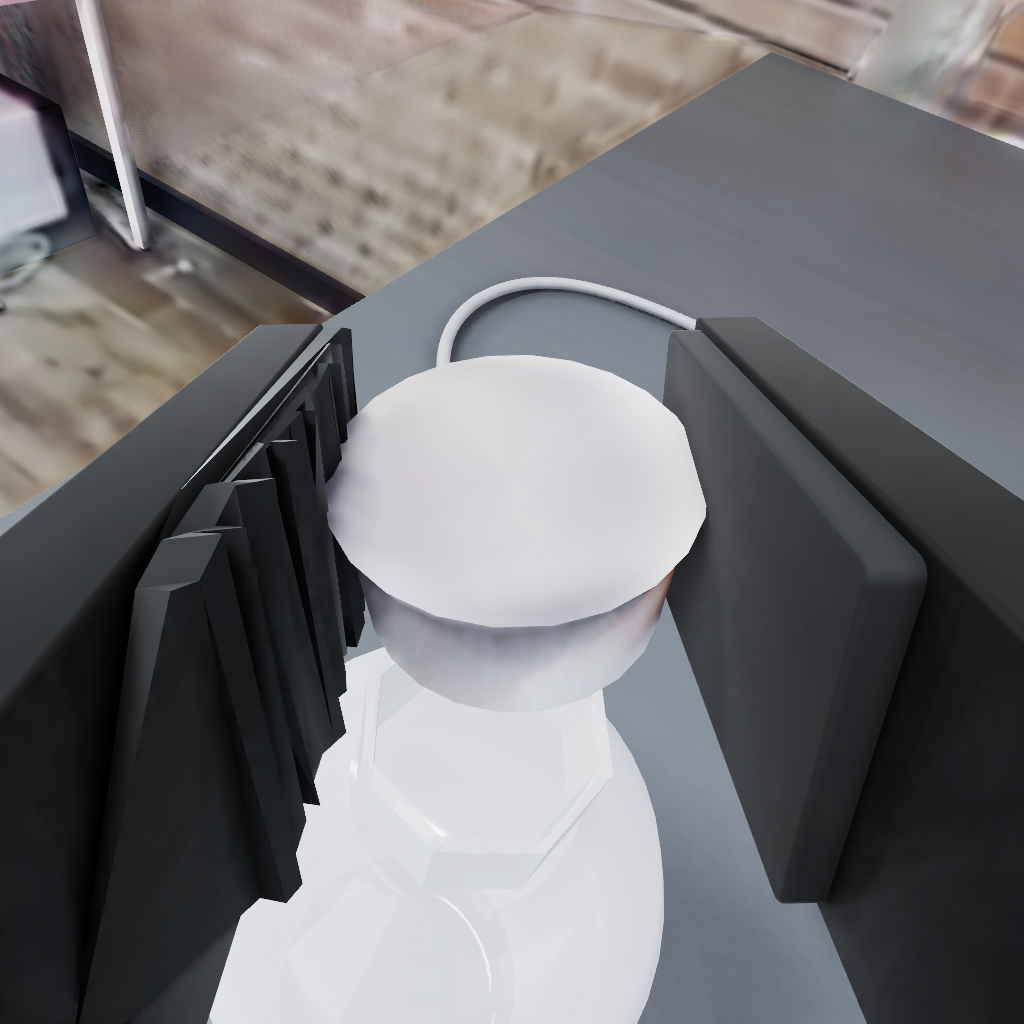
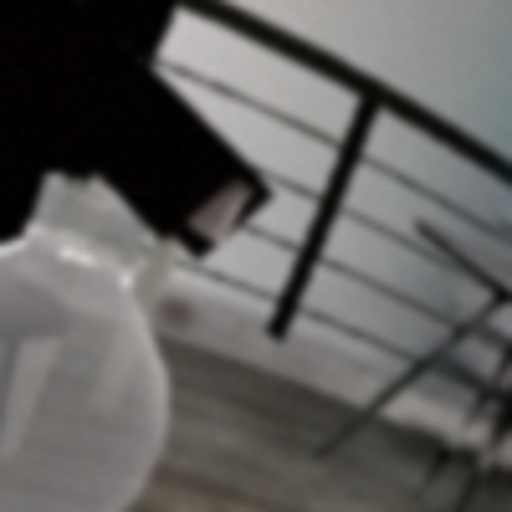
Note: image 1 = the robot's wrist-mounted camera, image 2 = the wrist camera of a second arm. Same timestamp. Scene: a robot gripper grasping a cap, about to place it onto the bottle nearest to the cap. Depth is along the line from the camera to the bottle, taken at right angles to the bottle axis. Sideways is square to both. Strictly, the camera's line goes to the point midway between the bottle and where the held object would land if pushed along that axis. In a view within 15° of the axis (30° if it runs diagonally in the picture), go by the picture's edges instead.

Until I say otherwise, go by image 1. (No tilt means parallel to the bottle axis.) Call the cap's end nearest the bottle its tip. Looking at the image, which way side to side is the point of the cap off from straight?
Right

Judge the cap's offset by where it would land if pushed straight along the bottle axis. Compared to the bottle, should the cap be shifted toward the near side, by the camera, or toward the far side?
Toward the near side, 14.3 mm.

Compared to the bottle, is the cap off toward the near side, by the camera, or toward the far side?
Toward the far side, 14.3 mm.

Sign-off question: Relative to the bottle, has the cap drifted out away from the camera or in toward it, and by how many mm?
Out away from the camera, 14.3 mm
